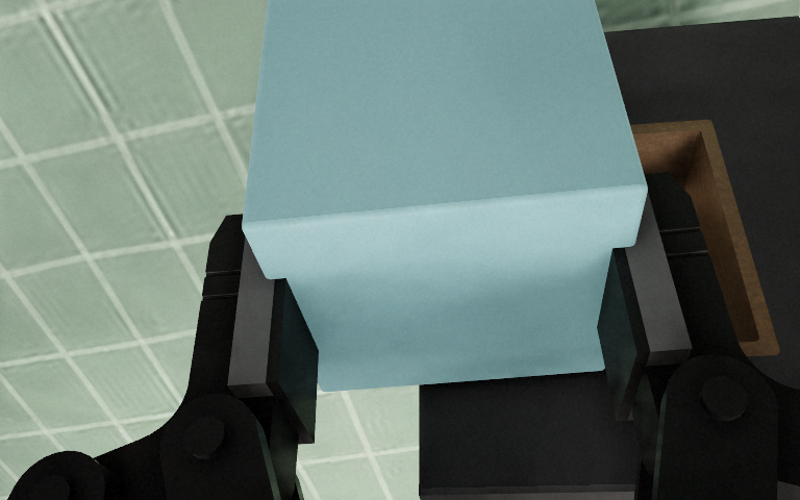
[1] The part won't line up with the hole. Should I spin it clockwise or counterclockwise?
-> Spin it 3° clockwise.

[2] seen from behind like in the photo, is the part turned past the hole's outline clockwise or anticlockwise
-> anticlockwise

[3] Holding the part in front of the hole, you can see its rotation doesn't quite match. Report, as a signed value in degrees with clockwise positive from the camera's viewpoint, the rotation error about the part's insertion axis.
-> -3 degrees

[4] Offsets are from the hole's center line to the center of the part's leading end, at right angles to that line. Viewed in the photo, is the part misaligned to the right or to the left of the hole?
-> Left

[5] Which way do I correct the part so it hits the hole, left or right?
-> right

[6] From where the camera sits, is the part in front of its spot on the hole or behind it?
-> in front

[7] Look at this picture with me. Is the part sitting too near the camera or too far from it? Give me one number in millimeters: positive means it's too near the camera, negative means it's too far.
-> +12.4 mm

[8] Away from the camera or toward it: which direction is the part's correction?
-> Away from the camera.
